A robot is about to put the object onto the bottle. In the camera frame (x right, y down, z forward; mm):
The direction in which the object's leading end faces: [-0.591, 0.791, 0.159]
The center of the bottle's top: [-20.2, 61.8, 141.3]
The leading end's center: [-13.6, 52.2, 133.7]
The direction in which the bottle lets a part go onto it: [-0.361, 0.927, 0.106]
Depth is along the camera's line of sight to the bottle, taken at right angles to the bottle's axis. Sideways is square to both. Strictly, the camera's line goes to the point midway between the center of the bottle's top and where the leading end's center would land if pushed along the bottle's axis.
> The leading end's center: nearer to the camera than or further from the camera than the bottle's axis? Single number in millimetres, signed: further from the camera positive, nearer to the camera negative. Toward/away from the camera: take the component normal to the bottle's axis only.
-6.2
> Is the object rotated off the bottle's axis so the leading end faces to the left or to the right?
Left
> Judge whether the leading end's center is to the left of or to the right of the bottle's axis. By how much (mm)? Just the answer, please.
2.9 mm right
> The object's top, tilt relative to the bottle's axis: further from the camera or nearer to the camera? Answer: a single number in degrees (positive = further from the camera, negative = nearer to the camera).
-3
